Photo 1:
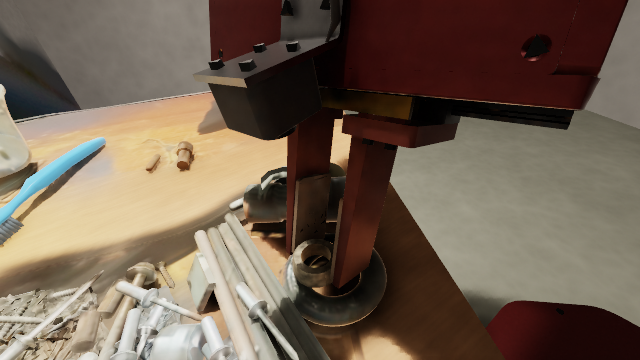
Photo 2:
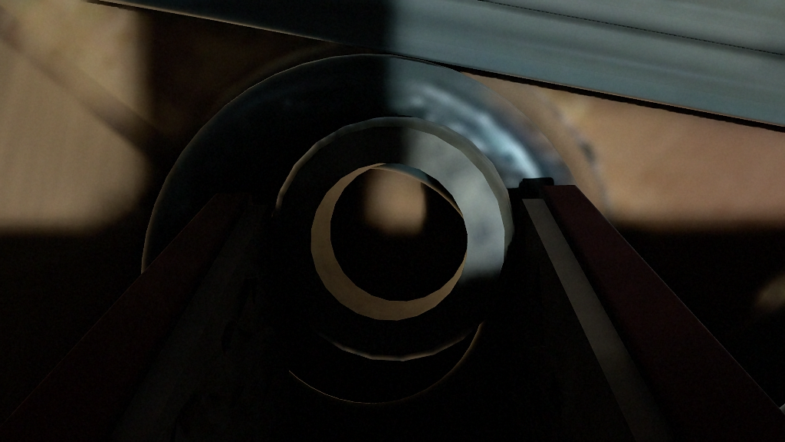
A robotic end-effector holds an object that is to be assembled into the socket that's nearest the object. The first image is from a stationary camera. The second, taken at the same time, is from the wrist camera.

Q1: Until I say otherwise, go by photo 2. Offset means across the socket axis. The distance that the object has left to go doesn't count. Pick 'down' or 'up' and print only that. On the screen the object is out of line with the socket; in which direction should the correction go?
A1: down
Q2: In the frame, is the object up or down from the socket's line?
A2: It's up from the line in the frame.
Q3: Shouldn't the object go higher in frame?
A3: No
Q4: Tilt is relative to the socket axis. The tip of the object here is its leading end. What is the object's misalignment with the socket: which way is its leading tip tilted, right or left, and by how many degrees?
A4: Right, 2 degrees
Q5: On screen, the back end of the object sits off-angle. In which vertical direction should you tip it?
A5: Up
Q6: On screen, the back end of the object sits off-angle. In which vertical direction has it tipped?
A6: Down
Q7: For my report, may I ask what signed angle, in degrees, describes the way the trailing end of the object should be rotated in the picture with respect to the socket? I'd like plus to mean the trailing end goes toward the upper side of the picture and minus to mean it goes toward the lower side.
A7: +2°
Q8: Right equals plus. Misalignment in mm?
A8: 4 mm
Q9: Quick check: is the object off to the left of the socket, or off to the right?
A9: It's off to the right.
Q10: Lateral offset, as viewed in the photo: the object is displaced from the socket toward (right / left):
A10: Right
